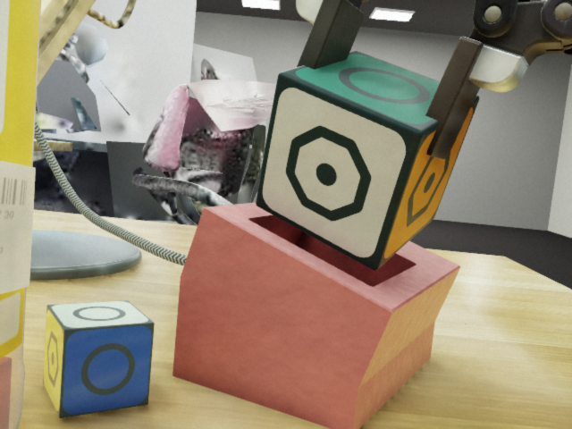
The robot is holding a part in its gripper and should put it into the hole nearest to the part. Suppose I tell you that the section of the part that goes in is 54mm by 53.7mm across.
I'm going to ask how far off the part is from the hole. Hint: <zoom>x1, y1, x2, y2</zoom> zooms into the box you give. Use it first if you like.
<zoom>160, 30, 460, 330</zoom>
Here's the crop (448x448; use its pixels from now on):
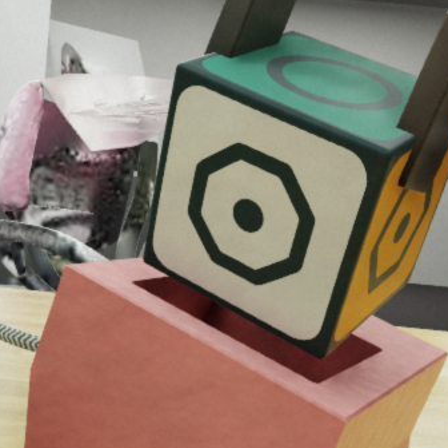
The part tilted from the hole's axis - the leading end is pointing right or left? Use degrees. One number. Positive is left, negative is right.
-6
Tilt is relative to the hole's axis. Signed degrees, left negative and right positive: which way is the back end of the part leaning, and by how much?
-6°
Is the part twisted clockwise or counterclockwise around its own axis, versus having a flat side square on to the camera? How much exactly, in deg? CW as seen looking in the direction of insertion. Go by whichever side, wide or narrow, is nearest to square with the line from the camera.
23° clockwise
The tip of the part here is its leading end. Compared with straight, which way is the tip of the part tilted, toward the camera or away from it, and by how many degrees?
Away from the camera, 17°
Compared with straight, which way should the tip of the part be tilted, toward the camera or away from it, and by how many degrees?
Toward the camera, 17°
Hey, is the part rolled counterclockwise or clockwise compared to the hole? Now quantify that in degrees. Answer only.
1° clockwise
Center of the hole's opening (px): [263, 317]
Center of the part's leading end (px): [279, 273]
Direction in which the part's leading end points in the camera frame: [-0.18, 0.83, 0.52]
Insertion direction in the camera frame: [-0.34, 0.90, 0.26]
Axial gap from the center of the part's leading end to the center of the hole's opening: 12.9 mm
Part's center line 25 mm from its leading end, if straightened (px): [315, 185]
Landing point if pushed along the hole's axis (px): [262, 316]
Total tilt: 18°
